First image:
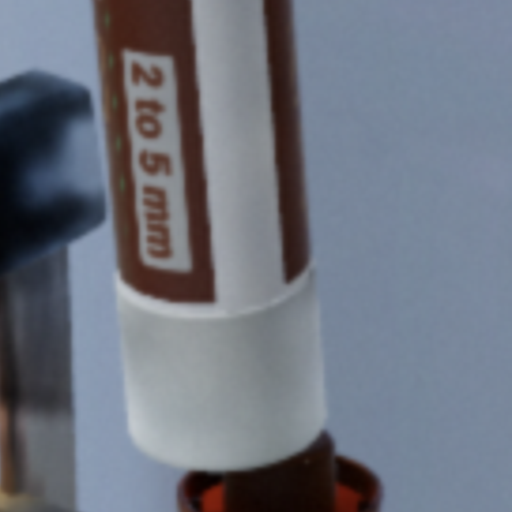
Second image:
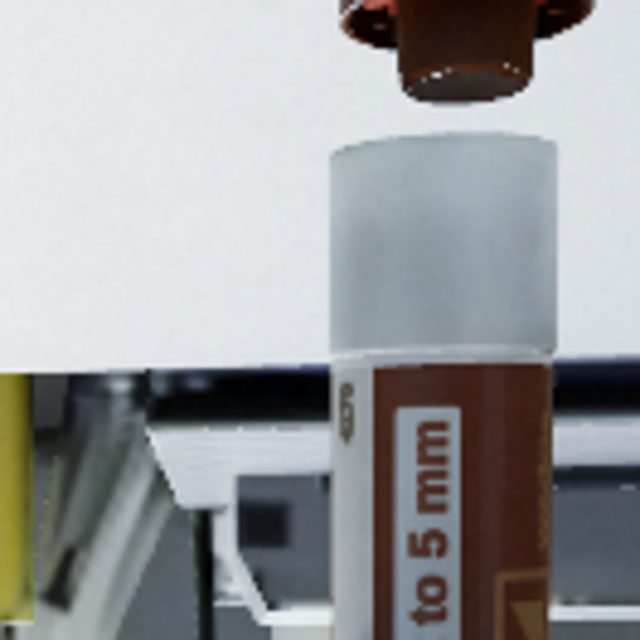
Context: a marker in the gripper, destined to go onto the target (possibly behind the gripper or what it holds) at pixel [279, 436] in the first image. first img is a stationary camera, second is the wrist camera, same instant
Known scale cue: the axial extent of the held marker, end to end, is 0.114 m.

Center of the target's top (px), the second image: (465, 90)
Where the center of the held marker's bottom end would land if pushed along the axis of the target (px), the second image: (442, 111)
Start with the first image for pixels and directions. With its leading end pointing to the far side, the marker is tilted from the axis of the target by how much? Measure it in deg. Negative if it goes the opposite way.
4
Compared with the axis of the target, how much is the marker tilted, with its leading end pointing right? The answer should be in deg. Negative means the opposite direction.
4
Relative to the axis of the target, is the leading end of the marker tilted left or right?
Right
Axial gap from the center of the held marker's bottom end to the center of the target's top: 3.0 mm
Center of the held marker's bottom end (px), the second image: (442, 149)
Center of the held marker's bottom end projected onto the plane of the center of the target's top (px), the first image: (228, 454)
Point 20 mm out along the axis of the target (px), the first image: (279, 235)
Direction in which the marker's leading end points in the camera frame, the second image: [-0.02, -0.99, -0.13]
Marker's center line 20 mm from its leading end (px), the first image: (211, 228)
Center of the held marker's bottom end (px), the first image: (228, 424)
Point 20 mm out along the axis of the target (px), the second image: (468, 357)
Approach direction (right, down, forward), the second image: [-0.01, -1.00, -0.03]
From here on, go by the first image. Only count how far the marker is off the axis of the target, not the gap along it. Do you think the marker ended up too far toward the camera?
Yes
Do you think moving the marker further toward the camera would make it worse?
Yes
